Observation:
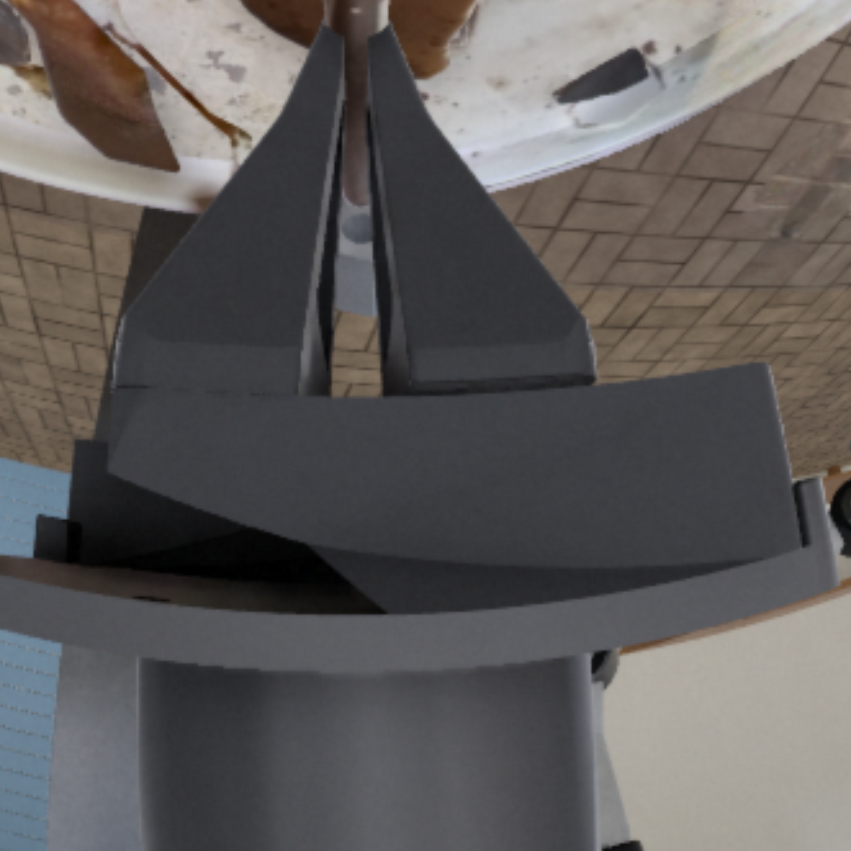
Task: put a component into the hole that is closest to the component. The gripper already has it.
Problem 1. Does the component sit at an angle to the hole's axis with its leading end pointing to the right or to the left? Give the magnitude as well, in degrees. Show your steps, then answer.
Leading end at [359, 193]
50 mm back along its center line: [357, 75]
If it were straight, that would be at [355, 31]
The difference has a component of 0.8 px to the right
At about 5.06 px/mm, that's 0.8 / 5.06 = 0.2 mm
Its tail end leans asin(0.2 / 50) = 0° that way
Final answer: 0°
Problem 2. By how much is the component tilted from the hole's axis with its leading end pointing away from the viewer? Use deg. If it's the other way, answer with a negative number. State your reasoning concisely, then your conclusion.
If it were straight, the component would be seen about 41° from end-on
It's seen about 27° from end-on
Its tail end leans 41 - 27 = 14° toward the viewer, so its leading end points away from the viewer
Final answer: 14
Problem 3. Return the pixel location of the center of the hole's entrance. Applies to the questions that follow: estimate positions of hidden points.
[361, 228]
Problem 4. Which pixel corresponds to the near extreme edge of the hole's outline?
[362, 243]
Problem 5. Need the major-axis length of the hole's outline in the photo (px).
38 px
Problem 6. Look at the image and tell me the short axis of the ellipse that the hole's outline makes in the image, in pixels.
30 px
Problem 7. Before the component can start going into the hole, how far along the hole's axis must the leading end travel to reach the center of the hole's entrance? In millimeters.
13.9 mm
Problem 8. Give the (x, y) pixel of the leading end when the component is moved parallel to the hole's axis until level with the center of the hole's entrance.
[361, 227]
